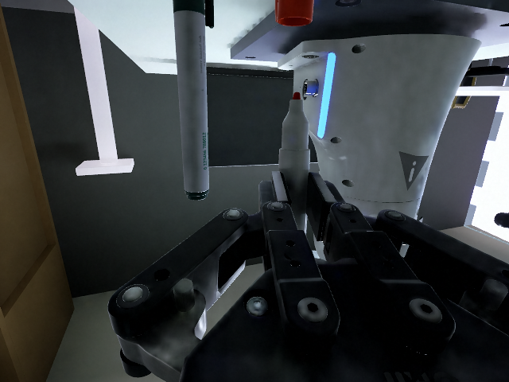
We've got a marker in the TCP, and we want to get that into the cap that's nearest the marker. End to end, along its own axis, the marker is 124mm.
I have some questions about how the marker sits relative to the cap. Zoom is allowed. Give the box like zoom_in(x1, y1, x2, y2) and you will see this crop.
zoom_in(190, 10, 370, 190)
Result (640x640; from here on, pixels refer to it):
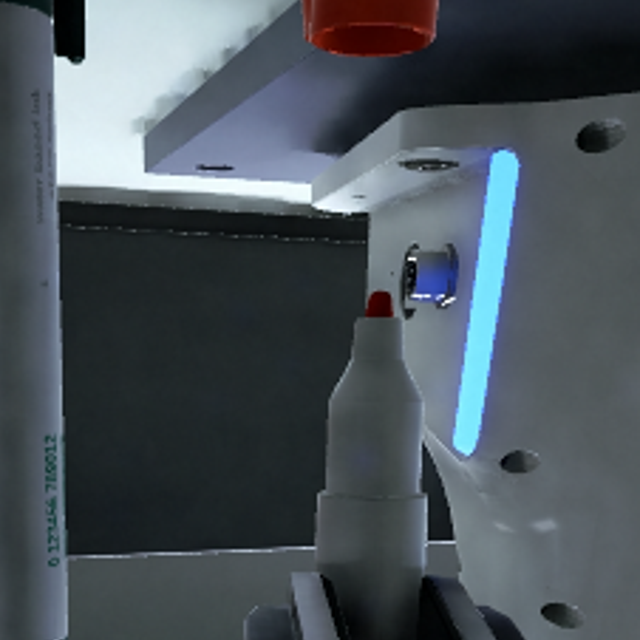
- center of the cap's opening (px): [371, 39]
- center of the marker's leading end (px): [380, 290]
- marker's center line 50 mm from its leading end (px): [367, 617]
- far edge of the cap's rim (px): [371, 53]
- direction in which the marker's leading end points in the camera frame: [0.01, -0.97, -0.24]
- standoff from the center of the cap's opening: 31.6 mm
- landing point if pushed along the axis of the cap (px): [394, 48]
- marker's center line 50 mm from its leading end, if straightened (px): [361, 611]
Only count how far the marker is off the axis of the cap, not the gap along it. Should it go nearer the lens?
Yes
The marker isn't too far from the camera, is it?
Yes, it is.
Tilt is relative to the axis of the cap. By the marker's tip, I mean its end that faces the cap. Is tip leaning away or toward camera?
away
